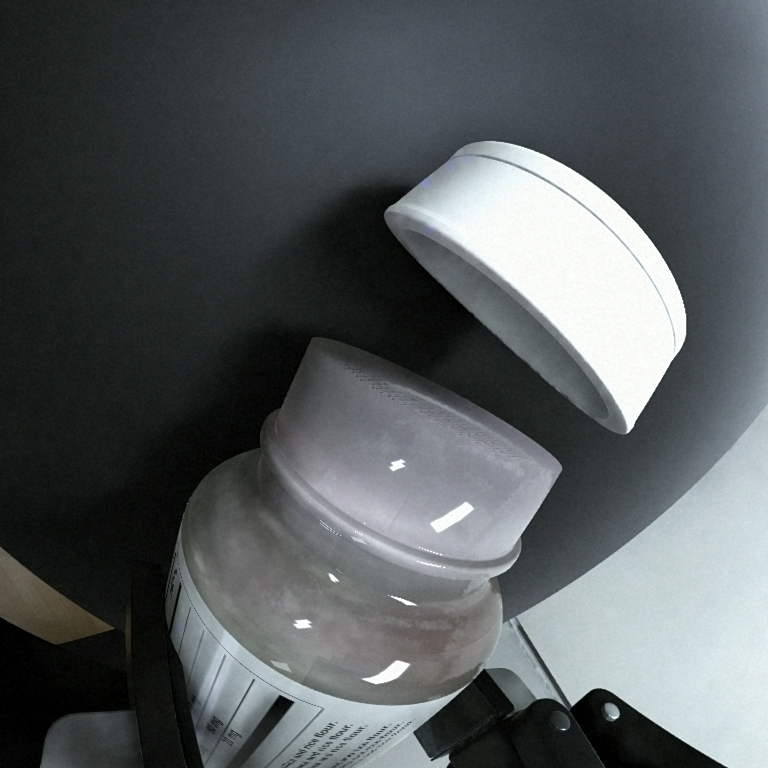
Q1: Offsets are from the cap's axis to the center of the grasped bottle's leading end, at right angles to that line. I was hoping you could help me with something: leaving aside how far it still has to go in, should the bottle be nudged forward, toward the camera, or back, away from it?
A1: back
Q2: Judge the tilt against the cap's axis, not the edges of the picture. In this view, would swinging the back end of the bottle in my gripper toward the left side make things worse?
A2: No
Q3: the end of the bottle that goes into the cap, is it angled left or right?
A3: left
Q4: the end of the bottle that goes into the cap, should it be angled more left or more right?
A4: right
